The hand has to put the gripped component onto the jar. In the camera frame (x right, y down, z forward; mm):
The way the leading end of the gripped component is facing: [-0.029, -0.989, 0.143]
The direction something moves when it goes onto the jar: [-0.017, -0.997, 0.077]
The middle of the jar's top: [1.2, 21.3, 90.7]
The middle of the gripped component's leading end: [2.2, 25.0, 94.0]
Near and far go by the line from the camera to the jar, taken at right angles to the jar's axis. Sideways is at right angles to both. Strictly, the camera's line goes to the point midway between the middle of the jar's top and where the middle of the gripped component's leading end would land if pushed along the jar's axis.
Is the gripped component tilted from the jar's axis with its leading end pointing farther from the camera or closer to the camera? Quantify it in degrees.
farther, 4°
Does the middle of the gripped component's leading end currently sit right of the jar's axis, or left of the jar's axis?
right
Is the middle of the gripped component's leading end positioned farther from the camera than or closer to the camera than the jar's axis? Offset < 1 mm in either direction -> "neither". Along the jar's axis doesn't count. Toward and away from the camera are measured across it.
farther
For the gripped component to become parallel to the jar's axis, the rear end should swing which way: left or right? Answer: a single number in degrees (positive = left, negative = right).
1
